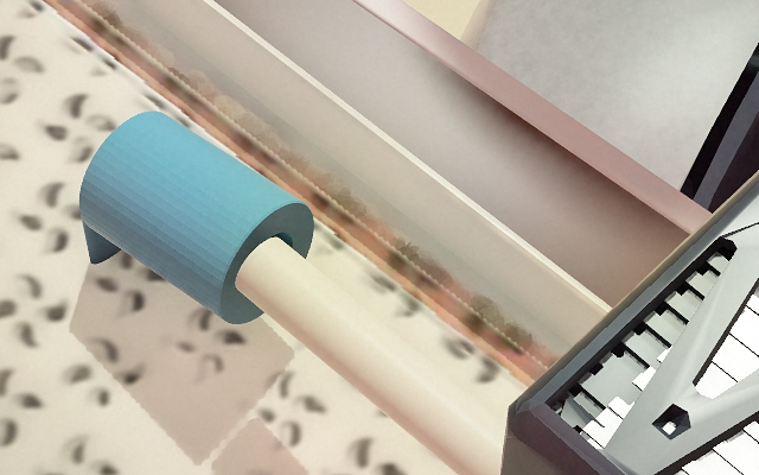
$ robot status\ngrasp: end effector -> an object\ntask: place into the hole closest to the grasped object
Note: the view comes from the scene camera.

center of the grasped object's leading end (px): (258, 264)
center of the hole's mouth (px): (268, 264)
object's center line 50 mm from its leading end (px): (418, 396)
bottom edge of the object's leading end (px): (237, 289)
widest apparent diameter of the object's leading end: 66 px
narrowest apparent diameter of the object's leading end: 26 px
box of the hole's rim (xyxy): [243, 232, 292, 295]
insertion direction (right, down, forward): [-0.77, -0.49, 0.41]
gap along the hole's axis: 2.5 mm
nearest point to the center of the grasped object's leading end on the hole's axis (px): (276, 269)
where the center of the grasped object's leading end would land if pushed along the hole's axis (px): (250, 258)
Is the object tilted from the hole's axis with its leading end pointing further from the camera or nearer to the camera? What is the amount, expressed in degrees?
nearer, 4 degrees
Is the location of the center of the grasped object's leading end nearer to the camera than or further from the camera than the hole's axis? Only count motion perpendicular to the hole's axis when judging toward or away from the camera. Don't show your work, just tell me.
nearer
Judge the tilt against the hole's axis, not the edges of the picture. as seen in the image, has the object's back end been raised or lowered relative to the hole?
it's been lowered.
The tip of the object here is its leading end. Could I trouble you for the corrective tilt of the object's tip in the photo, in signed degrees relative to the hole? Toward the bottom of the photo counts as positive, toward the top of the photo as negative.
+6°
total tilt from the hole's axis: 7 degrees
